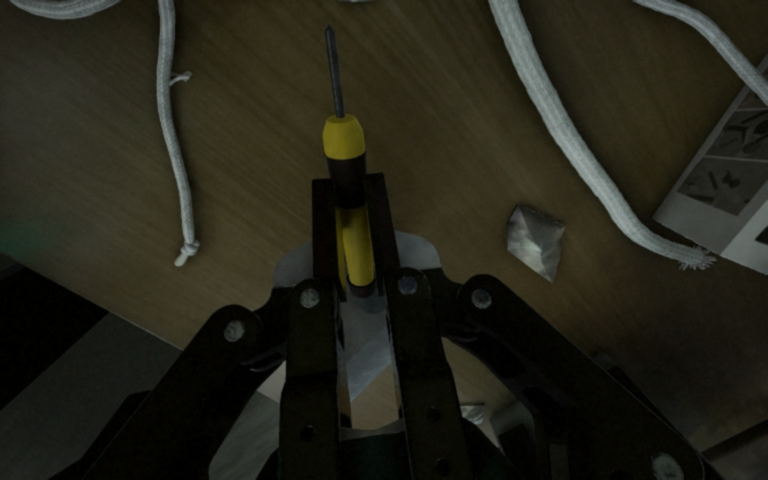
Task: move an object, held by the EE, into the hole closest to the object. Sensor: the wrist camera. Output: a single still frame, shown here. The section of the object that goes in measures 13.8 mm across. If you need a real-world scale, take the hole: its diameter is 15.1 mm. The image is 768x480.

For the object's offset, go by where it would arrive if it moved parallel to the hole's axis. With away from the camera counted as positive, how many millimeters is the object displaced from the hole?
2.2 mm

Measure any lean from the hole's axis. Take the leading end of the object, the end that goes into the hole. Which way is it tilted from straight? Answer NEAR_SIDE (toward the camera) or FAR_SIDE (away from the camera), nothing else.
NEAR_SIDE

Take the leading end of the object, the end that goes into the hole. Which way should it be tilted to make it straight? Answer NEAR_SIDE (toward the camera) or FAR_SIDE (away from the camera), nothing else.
FAR_SIDE

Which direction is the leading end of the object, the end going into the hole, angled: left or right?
left

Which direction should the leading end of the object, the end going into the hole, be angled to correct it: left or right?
right

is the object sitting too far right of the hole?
no

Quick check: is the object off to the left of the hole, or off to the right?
It's off to the left.

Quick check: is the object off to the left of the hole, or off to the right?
It's off to the left.
